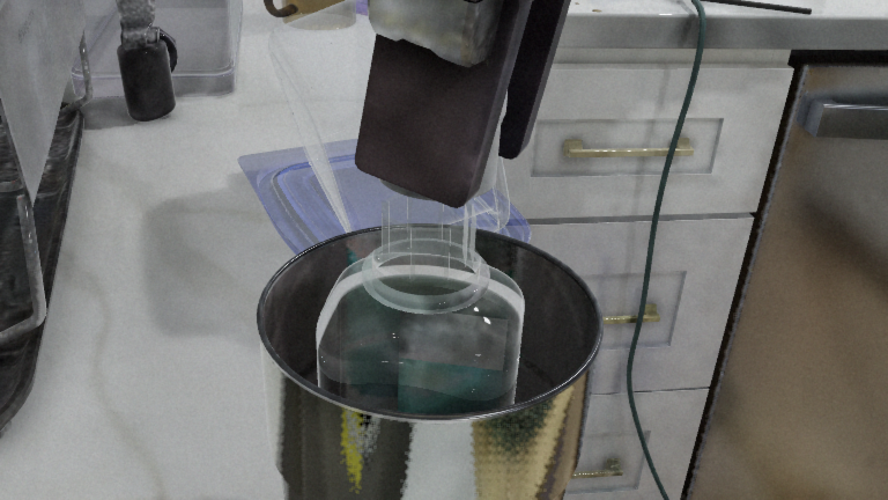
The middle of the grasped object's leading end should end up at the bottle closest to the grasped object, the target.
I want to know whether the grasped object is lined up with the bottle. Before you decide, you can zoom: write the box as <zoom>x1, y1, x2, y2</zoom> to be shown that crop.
<zoom>340, 90, 510, 260</zoom>
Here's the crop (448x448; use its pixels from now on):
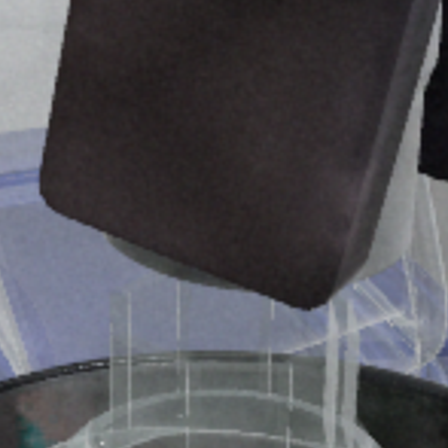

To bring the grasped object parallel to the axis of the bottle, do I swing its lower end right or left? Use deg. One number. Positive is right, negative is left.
2

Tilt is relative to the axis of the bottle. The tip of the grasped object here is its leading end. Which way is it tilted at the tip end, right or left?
left

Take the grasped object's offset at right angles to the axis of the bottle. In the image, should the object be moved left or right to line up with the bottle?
Left

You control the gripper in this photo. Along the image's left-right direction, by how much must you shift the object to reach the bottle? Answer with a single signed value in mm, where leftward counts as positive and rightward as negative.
+1 mm

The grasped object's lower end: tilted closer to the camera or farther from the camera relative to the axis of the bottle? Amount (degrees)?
0°

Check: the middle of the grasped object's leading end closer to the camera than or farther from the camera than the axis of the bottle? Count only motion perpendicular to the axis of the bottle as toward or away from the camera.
farther

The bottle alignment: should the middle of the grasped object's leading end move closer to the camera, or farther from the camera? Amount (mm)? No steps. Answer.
closer, 11 mm
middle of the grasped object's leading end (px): x=254, y=225
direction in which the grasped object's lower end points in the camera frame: [-0.07, 0.87, 0.49]
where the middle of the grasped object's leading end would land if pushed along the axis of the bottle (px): x=253, y=246
